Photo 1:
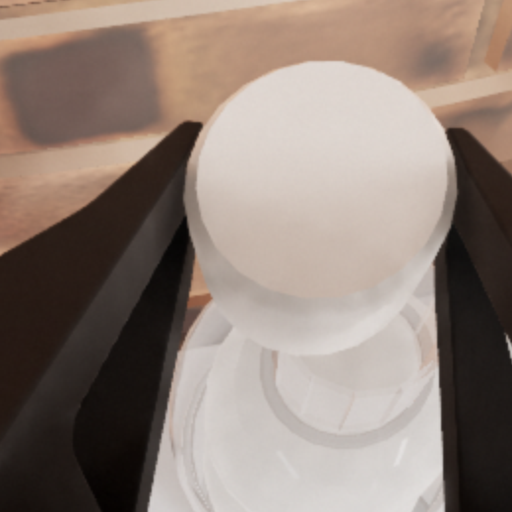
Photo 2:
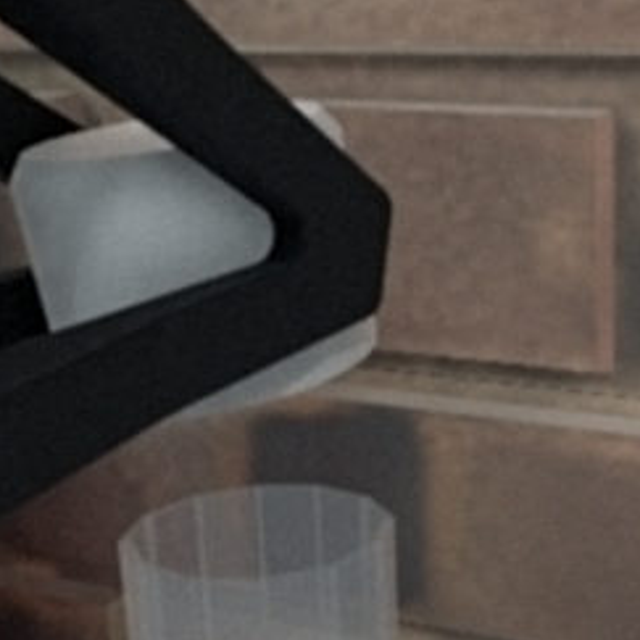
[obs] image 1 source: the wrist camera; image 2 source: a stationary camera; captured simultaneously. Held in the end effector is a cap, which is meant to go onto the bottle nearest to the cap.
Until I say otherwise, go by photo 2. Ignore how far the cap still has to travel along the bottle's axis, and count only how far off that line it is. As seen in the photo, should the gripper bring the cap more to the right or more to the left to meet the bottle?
It should bring it more to the right.
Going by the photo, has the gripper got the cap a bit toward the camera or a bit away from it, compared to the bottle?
A bit away from the camera, 11.4 mm.
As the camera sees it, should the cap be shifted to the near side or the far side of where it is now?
the near side
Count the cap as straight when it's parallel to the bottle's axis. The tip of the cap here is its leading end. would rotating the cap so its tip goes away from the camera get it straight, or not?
no
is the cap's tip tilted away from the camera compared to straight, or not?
yes
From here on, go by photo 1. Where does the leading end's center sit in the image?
[313, 243]
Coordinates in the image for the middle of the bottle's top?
[364, 315]
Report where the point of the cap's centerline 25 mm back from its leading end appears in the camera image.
[320, 186]
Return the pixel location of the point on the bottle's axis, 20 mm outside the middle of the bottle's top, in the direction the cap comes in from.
[380, 268]
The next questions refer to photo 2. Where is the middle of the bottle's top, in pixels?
[259, 528]
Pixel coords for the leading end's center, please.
[228, 362]
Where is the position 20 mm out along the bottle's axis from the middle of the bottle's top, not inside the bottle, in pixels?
[249, 369]
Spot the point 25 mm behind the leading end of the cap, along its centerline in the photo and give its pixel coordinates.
[179, 164]
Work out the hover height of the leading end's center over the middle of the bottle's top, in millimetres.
18.4 mm
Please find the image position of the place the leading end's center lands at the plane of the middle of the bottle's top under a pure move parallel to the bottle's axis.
[238, 498]
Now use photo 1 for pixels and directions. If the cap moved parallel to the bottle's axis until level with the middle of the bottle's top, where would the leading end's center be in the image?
[306, 288]
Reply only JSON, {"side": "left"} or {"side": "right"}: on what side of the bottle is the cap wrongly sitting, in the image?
{"side": "left"}
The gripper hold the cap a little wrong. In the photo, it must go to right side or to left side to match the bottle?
Right side
